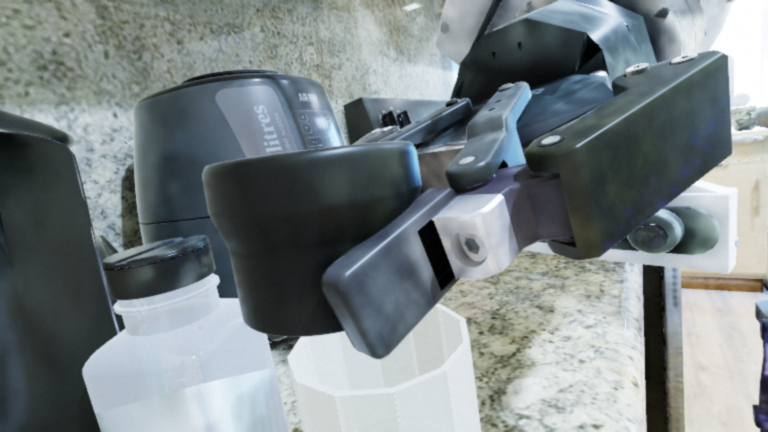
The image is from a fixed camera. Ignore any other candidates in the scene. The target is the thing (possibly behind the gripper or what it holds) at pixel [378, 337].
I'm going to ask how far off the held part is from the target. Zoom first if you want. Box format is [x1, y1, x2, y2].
[210, 62, 580, 432]
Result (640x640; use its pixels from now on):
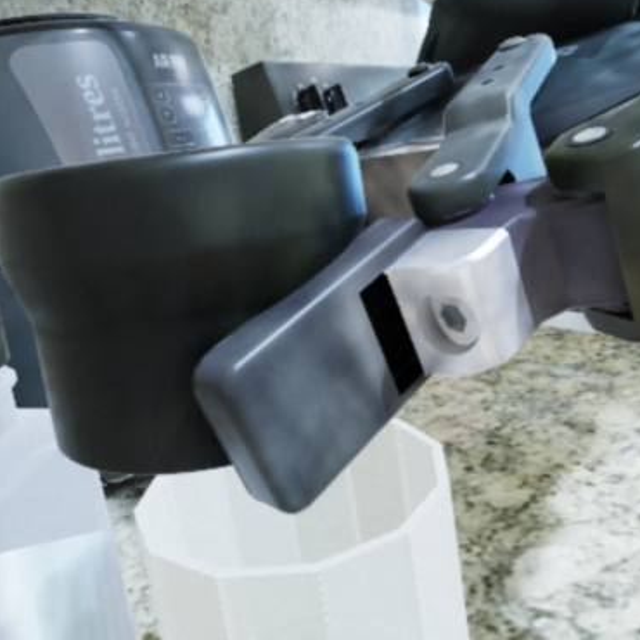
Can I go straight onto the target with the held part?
No. Shift the held part 9.0 mm right and 18.3 mm toward the camera. Then guide it straight on.
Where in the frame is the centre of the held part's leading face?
(213, 405)
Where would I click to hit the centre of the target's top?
(291, 476)
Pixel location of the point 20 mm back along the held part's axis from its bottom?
(194, 280)
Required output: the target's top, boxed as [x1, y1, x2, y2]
[135, 411, 448, 576]
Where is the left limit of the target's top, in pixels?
(133, 511)
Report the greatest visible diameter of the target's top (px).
316
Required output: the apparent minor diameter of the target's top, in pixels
154
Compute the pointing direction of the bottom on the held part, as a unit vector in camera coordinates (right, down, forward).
[0.12, 0.98, 0.16]
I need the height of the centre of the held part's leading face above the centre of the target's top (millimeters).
5.1
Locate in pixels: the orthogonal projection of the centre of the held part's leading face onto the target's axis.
(285, 440)
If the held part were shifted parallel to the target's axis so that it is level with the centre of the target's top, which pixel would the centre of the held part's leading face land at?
(219, 435)
